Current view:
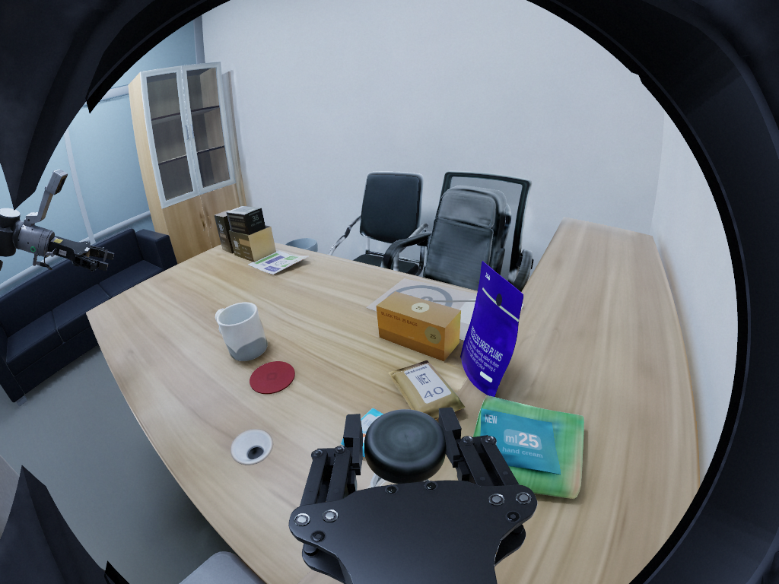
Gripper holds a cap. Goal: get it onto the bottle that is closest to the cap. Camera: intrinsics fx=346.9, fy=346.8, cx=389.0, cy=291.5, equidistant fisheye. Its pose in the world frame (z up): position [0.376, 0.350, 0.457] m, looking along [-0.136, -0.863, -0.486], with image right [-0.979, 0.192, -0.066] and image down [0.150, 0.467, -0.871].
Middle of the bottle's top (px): (397, 483)
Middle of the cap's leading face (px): (405, 451)
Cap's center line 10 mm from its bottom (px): (405, 439)
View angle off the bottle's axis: 29°
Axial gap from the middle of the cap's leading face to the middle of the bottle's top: 55.0 mm
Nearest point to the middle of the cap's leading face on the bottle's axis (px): (392, 434)
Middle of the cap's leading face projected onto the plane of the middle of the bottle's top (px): (407, 497)

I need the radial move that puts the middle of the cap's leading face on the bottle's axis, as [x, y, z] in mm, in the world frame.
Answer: [4.1, -12.5, 0.0]

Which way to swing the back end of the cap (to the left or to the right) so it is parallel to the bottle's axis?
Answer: Left

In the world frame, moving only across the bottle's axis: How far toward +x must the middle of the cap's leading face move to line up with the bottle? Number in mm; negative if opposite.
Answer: 4.1

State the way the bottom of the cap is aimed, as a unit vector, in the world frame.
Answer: [0.07, 0.00, -1.00]

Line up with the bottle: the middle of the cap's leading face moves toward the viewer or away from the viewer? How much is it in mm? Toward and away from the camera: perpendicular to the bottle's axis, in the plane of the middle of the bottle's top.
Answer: 11.8 mm away

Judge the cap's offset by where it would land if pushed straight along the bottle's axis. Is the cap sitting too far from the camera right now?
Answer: No

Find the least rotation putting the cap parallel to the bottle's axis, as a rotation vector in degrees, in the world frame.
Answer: [0, 4, 0]

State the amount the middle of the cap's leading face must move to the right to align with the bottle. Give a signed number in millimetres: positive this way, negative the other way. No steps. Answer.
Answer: -5.8

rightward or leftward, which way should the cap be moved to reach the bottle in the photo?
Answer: leftward
